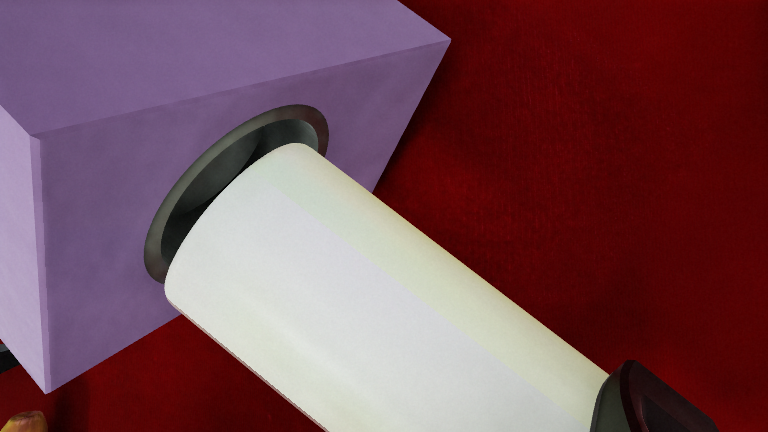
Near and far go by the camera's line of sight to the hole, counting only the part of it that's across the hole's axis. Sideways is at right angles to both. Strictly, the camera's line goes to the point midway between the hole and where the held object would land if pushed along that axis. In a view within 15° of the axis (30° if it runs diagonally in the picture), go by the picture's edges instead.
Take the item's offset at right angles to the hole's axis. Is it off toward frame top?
No
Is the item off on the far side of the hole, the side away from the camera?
No
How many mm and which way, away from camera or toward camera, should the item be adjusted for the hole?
8.2 mm away from the camera.
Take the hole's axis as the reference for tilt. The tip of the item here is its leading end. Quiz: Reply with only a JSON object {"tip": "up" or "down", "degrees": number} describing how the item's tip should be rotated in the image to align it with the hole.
{"tip": "up", "degrees": 5}
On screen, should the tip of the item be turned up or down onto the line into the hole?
up
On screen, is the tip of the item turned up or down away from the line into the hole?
down
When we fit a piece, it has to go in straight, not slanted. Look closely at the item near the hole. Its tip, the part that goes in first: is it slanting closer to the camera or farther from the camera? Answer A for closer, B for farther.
A
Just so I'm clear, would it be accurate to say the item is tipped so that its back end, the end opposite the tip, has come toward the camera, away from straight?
No
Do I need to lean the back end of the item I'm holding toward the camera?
Yes.
